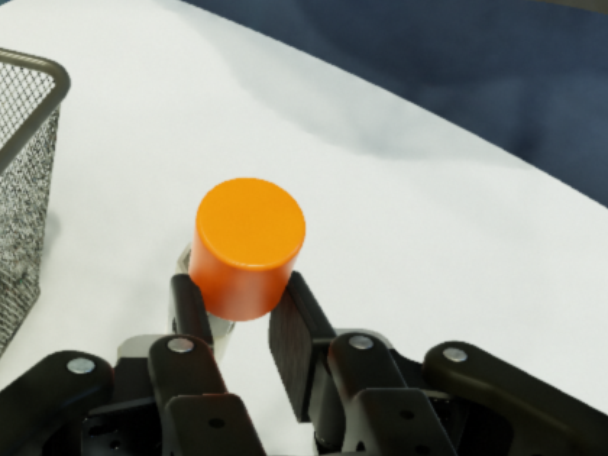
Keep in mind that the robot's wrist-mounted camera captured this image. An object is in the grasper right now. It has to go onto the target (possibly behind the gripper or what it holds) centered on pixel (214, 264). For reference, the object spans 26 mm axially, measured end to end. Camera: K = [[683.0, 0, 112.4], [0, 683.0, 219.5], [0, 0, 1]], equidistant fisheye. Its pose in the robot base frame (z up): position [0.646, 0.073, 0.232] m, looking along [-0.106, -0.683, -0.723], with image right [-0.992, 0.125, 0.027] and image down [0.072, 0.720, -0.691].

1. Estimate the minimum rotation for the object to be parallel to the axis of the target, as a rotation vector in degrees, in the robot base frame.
[10, -4, 0]
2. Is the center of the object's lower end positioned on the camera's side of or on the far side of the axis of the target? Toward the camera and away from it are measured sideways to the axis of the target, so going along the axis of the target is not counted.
Camera's side
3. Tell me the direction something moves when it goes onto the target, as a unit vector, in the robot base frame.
[0.00, 0.00, -1.00]
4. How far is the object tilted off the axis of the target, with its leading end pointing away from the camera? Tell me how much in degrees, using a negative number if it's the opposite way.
+11
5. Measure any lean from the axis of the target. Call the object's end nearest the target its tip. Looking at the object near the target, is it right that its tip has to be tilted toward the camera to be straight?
Yes
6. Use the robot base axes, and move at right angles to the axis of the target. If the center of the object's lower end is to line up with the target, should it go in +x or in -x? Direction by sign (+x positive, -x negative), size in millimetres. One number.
+3.3
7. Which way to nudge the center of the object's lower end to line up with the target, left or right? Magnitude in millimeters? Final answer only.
Left, 6.3 mm
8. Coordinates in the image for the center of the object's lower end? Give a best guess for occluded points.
(236, 279)
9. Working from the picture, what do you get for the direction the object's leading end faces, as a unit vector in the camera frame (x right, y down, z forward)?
[0.02, 0.55, 0.83]
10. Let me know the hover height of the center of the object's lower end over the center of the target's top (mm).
3.8 mm
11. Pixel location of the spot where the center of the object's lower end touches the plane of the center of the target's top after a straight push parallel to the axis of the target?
(234, 288)
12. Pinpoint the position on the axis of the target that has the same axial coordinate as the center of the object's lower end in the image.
(216, 255)
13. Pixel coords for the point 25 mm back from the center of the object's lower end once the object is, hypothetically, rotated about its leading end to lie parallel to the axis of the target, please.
(254, 208)
